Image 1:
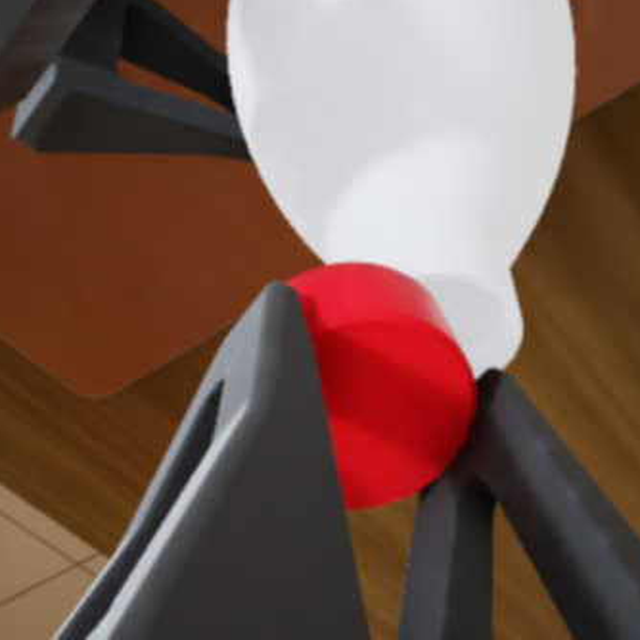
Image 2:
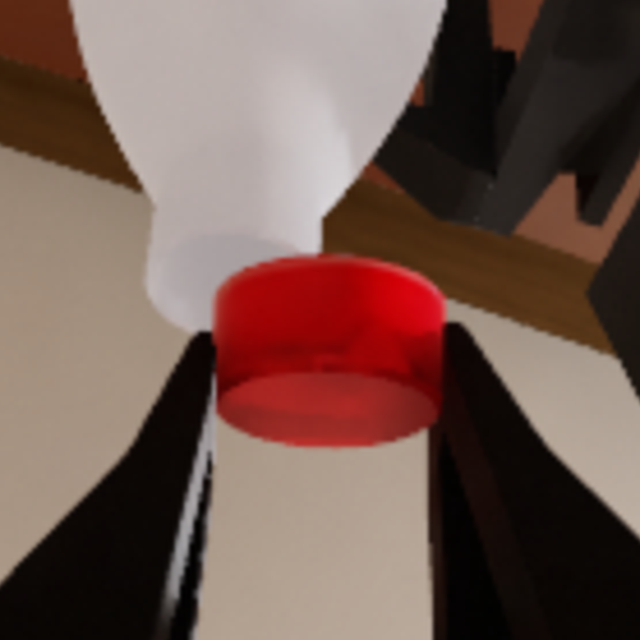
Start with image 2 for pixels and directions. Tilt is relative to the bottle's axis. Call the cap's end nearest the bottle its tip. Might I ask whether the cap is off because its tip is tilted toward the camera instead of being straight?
Yes

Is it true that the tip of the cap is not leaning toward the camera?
No

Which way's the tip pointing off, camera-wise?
Toward the camera.

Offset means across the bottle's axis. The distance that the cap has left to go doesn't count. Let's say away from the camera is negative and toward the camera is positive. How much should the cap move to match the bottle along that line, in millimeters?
-5.6 mm

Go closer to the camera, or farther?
Farther.

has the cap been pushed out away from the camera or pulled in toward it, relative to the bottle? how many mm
pulled in toward the camera, 5.6 mm

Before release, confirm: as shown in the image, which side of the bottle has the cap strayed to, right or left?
Right

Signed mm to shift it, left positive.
13.5 mm
